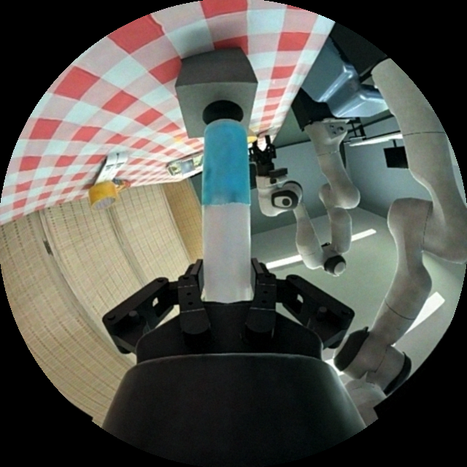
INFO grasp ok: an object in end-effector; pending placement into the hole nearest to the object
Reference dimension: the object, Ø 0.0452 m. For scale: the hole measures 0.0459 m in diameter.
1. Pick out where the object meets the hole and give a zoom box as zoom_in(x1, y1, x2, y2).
zoom_in(110, 70, 350, 310)
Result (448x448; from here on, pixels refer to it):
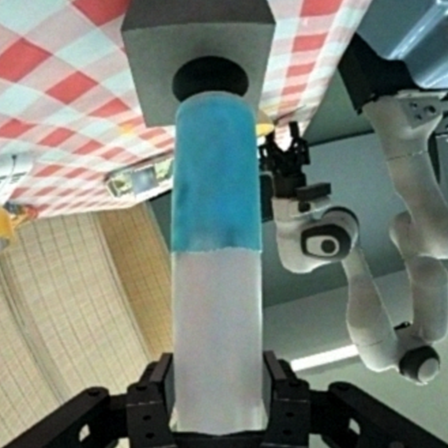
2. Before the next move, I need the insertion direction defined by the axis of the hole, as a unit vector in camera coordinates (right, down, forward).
[-0.07, -0.99, 0.12]
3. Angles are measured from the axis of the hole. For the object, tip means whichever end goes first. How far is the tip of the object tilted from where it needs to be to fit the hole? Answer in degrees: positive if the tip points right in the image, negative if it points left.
+3°
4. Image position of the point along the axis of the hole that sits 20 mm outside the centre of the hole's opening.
[211, 107]
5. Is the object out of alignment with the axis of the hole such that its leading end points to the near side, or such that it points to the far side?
near side
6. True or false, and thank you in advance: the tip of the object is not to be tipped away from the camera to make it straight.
False
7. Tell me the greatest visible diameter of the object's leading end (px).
75
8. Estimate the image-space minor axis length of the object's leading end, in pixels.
42
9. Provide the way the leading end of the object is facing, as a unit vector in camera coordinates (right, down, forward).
[-0.02, -1.00, 0.00]
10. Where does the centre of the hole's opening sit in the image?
[210, 85]
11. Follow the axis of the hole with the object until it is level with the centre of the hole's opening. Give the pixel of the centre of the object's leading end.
[214, 90]
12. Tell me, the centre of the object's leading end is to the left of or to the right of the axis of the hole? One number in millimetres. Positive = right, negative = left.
+2.1
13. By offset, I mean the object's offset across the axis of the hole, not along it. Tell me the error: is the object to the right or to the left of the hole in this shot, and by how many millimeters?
To the right, 2.1 millimeters
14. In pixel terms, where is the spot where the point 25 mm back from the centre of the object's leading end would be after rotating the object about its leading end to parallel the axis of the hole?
[218, 144]
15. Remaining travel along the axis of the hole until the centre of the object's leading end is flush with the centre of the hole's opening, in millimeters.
19.4 mm
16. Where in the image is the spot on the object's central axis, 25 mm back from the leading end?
[215, 147]
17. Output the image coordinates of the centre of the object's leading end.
[215, 112]
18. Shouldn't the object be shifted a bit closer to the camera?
Yes
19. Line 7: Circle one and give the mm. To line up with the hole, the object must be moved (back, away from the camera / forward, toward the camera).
Forward, toward the camera, 5.1 mm
